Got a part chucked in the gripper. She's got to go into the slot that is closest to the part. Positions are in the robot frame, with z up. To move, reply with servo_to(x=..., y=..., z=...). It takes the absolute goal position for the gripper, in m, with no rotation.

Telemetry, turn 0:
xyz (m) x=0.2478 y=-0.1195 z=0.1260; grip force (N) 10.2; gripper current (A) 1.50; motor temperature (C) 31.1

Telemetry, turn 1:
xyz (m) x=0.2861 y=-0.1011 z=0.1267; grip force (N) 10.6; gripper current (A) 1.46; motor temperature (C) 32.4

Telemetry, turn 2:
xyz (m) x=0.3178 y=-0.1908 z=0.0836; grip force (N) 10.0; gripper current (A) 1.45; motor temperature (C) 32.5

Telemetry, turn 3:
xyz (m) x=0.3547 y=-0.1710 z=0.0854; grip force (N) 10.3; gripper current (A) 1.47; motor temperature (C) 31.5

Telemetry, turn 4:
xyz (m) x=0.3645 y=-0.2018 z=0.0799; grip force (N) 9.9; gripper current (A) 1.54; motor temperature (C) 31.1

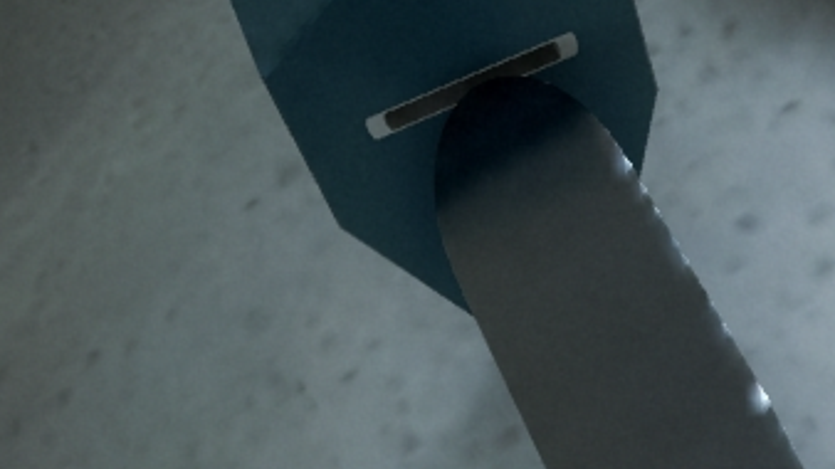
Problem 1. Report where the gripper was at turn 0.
x=0.2478 y=-0.1195 z=0.1260
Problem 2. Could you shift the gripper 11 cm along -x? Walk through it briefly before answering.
Now at x=0.3645 y=-0.2018 z=0.0799
Move by x=-0.1100 y=0.0000 z=0.0000
x: 0.3645 - 0.1100 = 0.2545
y: -0.2018 + 0.0000 = -0.2018
z: 0.0799 + 0.0000 = 0.0799
Answer: servo_to(x=0.2545, y=-0.2018, z=0.0799)
